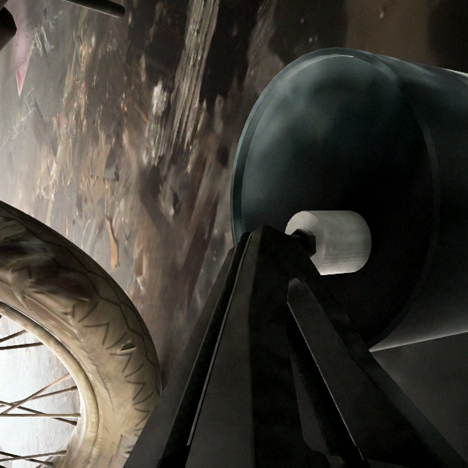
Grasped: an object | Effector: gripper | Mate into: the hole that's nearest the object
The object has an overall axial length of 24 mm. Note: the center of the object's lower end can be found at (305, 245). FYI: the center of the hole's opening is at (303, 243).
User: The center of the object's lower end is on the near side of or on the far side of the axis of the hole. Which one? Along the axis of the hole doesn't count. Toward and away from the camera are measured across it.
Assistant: Near side
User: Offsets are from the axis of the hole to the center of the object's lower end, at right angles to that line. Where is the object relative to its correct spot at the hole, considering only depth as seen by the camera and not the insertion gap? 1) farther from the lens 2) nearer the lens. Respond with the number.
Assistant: 2
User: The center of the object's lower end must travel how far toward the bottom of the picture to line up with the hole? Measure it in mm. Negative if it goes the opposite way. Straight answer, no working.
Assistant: -0.6
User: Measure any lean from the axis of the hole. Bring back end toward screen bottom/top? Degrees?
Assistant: Toward screen bottom, 3°
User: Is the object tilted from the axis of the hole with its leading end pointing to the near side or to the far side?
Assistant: Far side
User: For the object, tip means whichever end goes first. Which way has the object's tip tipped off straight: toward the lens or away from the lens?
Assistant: Away from the lens, by 12°.
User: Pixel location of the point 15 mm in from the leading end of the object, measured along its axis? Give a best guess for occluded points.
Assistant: (269, 244)
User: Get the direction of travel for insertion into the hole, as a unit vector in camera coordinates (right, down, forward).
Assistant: [0.84, -0.03, 0.54]
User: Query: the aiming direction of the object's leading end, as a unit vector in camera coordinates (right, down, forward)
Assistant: [0.72, 0.04, 0.70]
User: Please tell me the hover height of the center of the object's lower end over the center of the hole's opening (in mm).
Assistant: 1.7
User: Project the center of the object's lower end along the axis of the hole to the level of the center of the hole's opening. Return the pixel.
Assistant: (310, 245)
